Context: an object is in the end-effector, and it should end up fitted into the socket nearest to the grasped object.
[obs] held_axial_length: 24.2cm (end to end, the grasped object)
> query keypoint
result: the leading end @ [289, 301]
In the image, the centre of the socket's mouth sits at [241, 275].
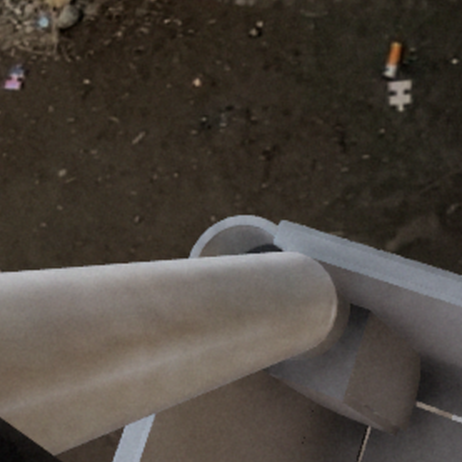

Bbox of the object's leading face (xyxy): [242, 251, 338, 353]
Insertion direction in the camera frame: [0.38, 0.37, 0.85]
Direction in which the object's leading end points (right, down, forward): [0.33, 0.18, 0.93]
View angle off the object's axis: 14.4°
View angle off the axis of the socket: 21.3°
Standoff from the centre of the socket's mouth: 3 mm
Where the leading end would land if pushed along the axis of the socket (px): [295, 304]
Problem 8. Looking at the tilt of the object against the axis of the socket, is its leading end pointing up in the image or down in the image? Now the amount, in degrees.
Up, 9.2°
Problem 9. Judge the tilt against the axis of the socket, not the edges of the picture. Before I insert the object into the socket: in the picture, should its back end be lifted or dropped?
Lifted
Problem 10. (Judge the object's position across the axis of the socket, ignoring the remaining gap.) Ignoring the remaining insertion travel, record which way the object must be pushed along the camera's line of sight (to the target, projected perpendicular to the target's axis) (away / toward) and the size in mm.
Away, 10 mm
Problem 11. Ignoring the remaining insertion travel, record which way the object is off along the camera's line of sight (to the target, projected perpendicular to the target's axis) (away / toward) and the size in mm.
Toward, 10 mm
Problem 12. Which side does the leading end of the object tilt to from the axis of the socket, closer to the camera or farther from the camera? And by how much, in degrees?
Farther, 7.6°
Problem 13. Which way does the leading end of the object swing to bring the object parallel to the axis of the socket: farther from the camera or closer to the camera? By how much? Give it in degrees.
Closer, 7.6°
